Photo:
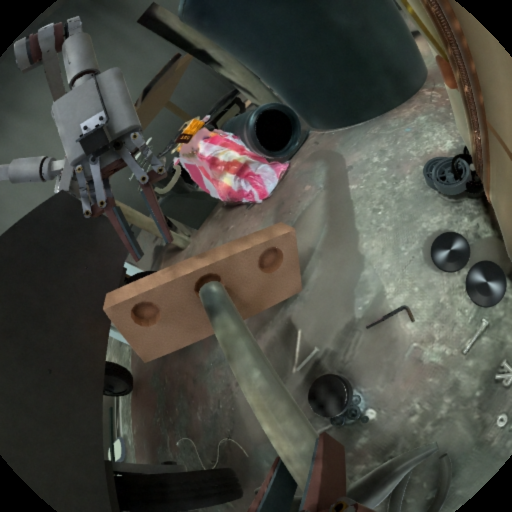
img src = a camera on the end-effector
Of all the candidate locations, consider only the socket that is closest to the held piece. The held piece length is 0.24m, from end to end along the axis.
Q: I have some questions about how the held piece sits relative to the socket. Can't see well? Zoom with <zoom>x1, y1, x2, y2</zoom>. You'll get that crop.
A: <zoom>130, 230, 280, 380</zoom>
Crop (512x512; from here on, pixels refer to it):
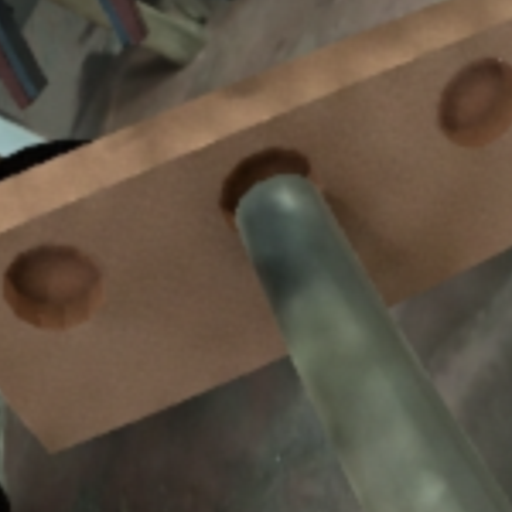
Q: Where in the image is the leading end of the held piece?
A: [277, 206]
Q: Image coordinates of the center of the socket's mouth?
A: [271, 195]
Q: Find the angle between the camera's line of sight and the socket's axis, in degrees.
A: 34
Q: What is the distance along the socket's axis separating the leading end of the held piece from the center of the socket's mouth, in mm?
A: 6.3
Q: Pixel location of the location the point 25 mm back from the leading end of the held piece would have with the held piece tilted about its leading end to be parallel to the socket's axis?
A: [301, 251]
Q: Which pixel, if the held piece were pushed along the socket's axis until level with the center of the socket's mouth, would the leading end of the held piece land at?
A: [271, 196]
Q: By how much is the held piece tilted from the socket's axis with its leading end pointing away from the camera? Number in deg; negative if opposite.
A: -11
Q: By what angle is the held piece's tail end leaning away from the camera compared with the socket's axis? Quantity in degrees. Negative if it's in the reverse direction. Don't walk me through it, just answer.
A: +11
